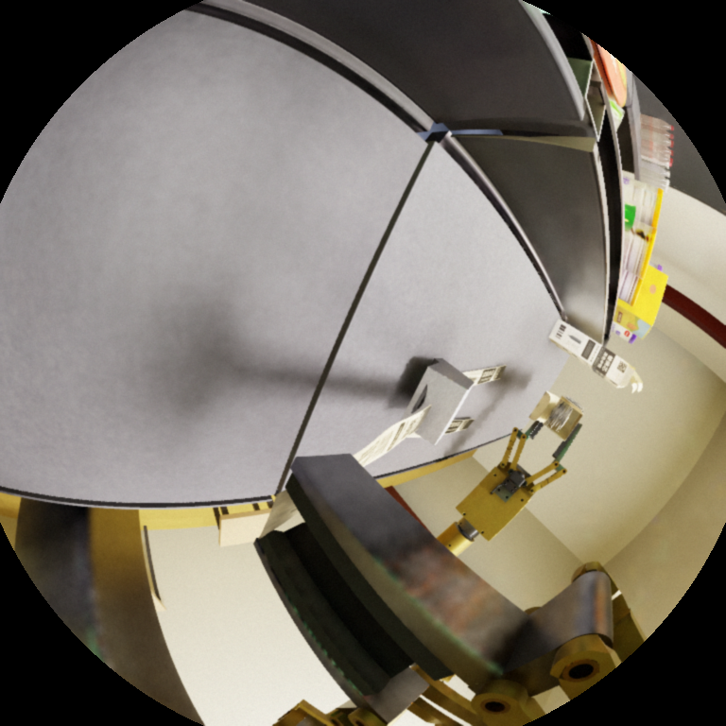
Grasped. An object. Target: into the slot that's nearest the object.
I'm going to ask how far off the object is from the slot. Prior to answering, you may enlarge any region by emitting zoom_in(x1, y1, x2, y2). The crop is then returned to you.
zoom_in(340, 350, 460, 470)
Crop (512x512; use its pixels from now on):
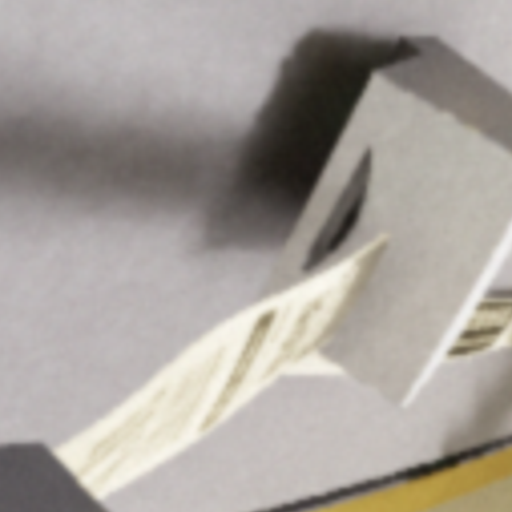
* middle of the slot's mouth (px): (344, 215)
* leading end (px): (362, 287)
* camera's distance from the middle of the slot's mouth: 24.1 cm
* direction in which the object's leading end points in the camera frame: [0.47, -0.01, 0.88]
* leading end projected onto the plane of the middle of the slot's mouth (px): (375, 276)

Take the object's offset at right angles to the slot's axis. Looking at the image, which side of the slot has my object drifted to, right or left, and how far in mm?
Right, 7.3 mm

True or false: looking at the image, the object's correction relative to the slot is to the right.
False

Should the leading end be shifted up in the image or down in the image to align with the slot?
up

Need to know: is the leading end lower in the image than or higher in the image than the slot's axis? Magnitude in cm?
lower, 1.22 cm

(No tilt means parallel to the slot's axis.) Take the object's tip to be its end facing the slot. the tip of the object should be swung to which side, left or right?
right

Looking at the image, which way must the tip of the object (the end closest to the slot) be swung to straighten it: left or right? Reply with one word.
right

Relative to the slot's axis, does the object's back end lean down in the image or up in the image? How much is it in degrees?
up, 5°

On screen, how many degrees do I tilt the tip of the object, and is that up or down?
5°, up
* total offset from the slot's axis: 1.42 cm
